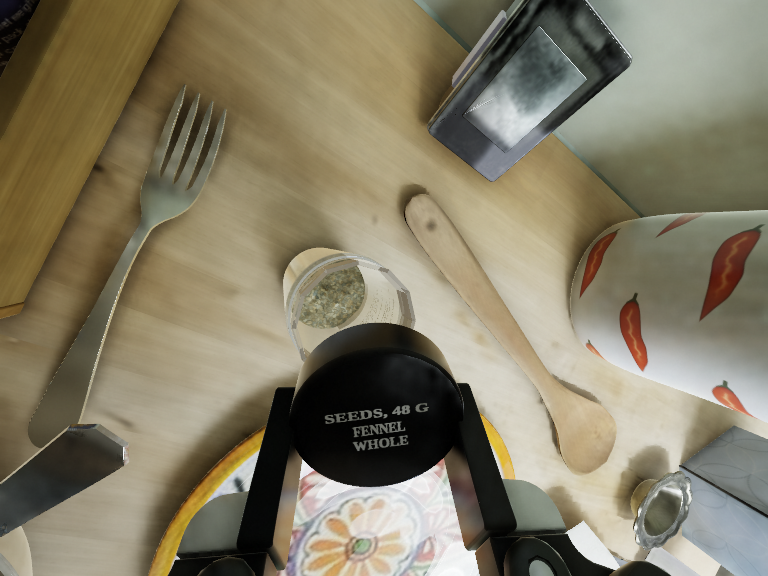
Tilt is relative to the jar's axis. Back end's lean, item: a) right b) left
b
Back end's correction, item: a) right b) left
a
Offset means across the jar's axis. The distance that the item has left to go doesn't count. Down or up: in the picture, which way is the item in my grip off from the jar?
down
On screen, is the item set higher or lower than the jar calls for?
lower
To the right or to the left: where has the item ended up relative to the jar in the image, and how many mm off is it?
To the right, 2.6 mm
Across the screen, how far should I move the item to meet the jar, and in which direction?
2.6 mm to the left
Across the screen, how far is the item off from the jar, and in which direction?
2.6 mm to the right
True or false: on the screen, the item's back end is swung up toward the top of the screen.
False
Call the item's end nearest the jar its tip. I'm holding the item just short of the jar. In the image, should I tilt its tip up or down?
Down
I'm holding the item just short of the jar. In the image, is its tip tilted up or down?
Up
